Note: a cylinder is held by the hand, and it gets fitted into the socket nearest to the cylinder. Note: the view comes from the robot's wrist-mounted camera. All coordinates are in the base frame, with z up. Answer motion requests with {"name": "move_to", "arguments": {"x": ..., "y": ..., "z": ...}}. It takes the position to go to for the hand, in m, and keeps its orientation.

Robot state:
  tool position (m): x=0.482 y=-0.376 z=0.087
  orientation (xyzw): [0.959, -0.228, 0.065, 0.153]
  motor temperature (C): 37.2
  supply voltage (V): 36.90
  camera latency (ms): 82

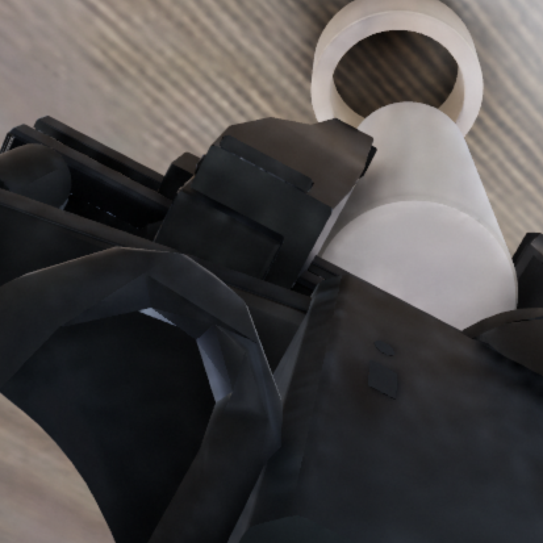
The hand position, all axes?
x=0.482 y=-0.376 z=0.087
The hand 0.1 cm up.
{"name": "move_to", "arguments": {"x": 0.482, "y": -0.376, "z": 0.088}}
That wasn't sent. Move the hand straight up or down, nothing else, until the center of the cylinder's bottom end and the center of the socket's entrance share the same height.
{"name": "move_to", "arguments": {"x": 0.482, "y": -0.376, "z": 0.081}}
